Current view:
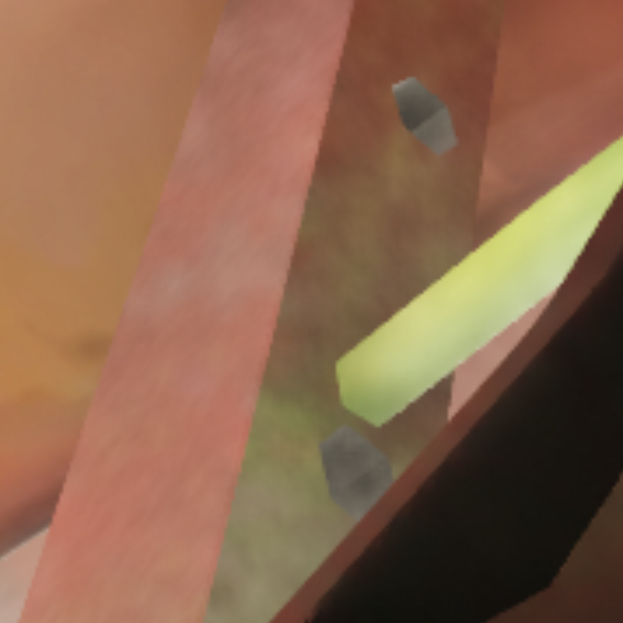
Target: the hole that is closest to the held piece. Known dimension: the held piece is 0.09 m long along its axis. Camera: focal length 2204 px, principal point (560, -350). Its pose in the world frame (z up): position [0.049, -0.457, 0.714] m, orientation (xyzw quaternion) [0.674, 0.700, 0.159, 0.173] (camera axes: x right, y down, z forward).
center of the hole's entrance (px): (360, 478)
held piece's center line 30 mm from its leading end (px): (556, 247)
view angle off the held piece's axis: 39°
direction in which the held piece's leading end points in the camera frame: [-0.58, 0.58, 0.57]
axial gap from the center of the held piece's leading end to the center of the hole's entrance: 6.6 mm
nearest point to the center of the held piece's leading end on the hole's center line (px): (409, 444)
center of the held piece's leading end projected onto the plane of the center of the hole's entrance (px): (321, 419)

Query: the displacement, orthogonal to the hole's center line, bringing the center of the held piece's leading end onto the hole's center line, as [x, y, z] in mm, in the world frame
[3.9, 4.0, 3.1]

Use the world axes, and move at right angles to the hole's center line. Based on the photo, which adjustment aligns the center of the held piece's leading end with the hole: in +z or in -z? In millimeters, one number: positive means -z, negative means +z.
-3.1

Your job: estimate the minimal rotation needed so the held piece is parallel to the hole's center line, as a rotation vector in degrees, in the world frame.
[-9, -9, -10]

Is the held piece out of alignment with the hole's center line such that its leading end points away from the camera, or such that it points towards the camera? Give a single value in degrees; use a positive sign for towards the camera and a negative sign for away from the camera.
-16

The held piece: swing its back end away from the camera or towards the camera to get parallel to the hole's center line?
away
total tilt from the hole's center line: 16°
